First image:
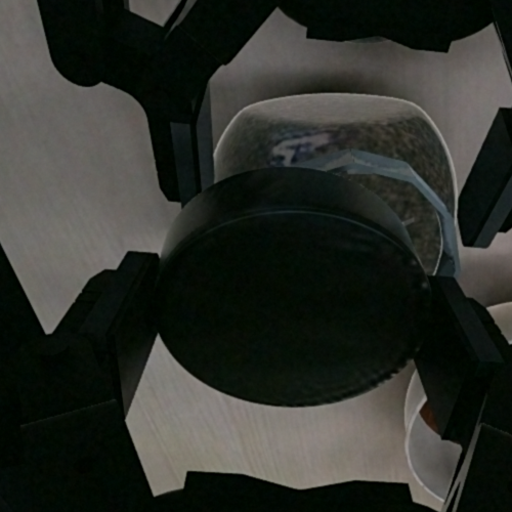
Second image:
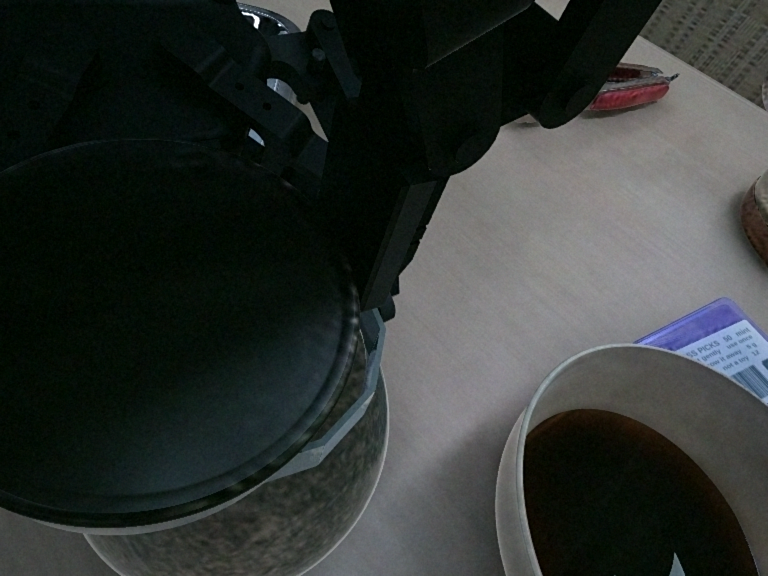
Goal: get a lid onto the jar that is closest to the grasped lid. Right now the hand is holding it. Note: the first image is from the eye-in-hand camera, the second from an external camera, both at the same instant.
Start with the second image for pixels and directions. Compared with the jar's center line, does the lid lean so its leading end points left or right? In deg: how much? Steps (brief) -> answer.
Leading end at [161, 335]
10 mm back along its center line: [156, 313]
If it were straight, that would be at [152, 306]
The difference has a component of 3.4 px right
At about 6.42 px/mm, that's 3.4 / 6.42 = 0.5 mm
Its back end leans asin(0.5 / 10) = 3° that way, so its leading end points left
So: Left, 3 degrees

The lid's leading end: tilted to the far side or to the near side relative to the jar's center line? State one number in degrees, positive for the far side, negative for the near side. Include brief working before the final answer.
Leading end at [161, 335]
10 mm back along its center line: [156, 313]
If it were straight, that would be at [152, 306]
The difference has a component of 7.8 px to the near side
At about 4.81 px/mm, that's 7.8 / 4.81 = 1.6 mm
Its back end leans asin(1.6 / 10) = 9° that way, so its leading end points to the far side
So: 9

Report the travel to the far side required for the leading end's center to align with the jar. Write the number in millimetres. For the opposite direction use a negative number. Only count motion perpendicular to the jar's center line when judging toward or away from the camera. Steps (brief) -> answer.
The second image: leading end at [161, 335], jar at [250, 325]
The first image: leading end at [287, 282], jar at [350, 272]
Let g be the gap along the axis, d the offset away from the second image's camera, and s the offset to the right in the second image
s ≈ -17.0 mm
In the second image it looks -1.5 mm out along the axis: 0.52 g + 0.85 d + 0.13 s = -1.5
In the first image it looks -0.2 mm out along the axis: 0.49 g - 0.77 d + 0.41 s = -0.2
Solving: g = 7.7 mm, d = -3.9 mm
So: 3.9

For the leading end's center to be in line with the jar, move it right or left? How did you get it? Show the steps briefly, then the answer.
Leading end at [161, 335], jar at [250, 325]
Gap along the axis ≈ 7.8 mm
Pushed straight on, it lands at [167, 354]
Its miss has a component of 86.2 px left
Scale that way ≈ 5.06 px/mm
Offset = 86.2 / 5.06 = 17.0 mm
So: Right
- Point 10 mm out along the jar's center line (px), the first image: [353, 290]
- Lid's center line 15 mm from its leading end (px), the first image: [286, 321]
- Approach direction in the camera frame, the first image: [0.02, -0.55, 0.83]
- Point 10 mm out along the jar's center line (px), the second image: [250, 299]
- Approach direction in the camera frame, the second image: [-0.22, 0.58, 0.78]
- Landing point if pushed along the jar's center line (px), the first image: [288, 268]

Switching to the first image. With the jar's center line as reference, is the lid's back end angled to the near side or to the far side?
Far side
